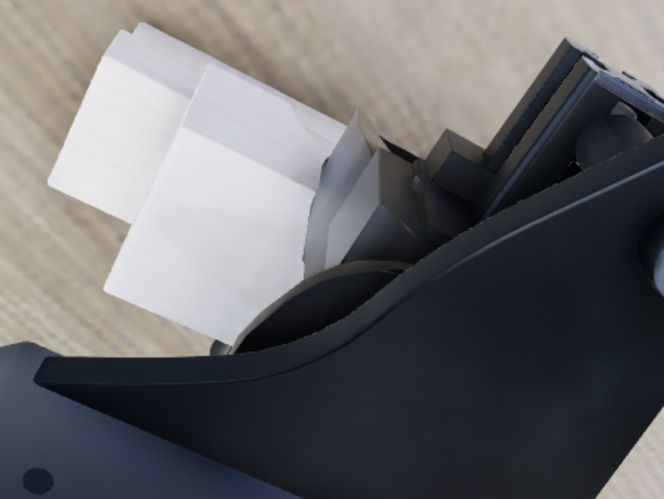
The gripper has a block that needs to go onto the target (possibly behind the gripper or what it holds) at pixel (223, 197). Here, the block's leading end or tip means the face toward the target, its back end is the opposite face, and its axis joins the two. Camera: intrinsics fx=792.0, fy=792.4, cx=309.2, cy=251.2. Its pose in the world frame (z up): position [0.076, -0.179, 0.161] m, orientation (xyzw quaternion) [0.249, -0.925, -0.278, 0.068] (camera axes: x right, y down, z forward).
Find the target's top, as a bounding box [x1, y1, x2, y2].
[43, 51, 401, 315]
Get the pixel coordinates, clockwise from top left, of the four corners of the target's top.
(102,51), (401,208), (322,315), (43,185)
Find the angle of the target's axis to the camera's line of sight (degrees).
30 degrees
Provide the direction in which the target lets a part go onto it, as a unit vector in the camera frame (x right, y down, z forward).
[0.01, -0.55, 0.84]
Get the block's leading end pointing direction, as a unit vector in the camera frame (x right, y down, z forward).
[0.01, -0.50, 0.87]
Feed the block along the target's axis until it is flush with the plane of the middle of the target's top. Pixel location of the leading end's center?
(332,192)
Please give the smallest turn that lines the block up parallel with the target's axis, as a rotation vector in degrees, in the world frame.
[-3, -2, 0]
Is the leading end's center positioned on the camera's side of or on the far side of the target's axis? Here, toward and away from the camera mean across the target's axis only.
camera's side
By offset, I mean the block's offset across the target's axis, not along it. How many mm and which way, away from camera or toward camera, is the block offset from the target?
3 mm toward the camera.
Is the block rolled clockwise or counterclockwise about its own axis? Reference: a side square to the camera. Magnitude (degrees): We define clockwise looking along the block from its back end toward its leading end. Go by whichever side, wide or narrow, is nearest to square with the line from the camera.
clockwise, 30 degrees
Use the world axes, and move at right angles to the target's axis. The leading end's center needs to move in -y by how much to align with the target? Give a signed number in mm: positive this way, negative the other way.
-11
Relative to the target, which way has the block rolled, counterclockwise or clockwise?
counterclockwise
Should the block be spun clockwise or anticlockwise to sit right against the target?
clockwise
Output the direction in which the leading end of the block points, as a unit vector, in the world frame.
[-0.03, 0.05, -1.00]
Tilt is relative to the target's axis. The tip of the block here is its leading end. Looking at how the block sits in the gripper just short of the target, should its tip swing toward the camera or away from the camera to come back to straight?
Its tip should swing 3° toward the camera.
